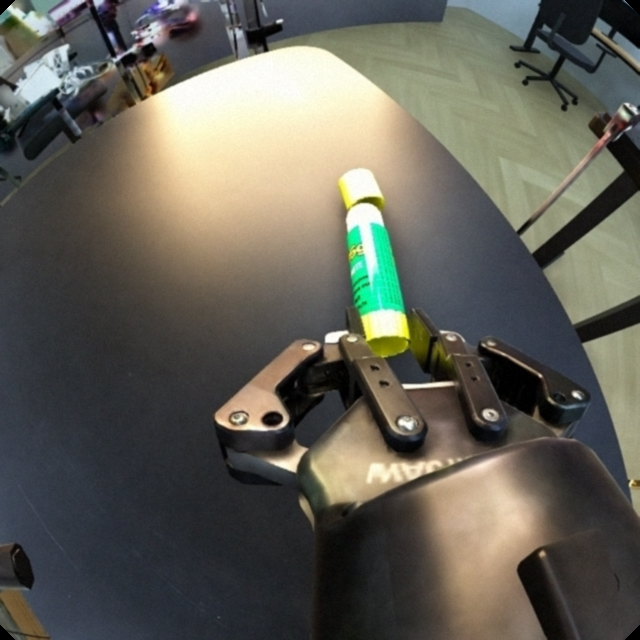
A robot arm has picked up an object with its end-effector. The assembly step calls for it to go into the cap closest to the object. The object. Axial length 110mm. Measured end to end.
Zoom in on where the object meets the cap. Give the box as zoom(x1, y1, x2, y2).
zoom(290, 200, 470, 380)
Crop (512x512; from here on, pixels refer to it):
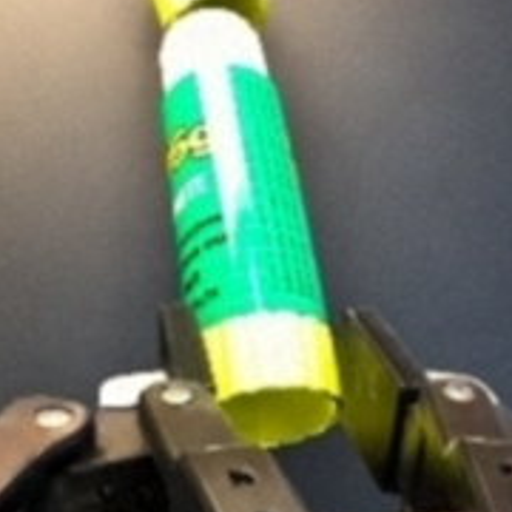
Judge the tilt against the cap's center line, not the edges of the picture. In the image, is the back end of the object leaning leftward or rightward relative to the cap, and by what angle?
Leftward, 6°
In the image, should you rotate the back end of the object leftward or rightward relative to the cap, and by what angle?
Rightward, 6°
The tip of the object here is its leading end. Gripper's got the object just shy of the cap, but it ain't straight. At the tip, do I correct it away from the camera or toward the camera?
Toward
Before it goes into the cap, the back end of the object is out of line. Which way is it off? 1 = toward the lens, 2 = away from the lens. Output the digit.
1
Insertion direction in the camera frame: [-0.23, -0.94, 0.26]
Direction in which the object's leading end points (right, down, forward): [-0.03, -0.87, 0.49]
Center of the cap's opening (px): (218, 22)
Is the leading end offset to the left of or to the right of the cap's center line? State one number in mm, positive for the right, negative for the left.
-4.4
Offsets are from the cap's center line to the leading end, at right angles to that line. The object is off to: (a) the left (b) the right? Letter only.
a
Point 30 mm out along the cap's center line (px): (252, 113)
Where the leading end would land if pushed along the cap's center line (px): (202, 26)
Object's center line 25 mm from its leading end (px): (220, 107)
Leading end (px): (208, 42)
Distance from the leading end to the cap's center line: 4.4 mm
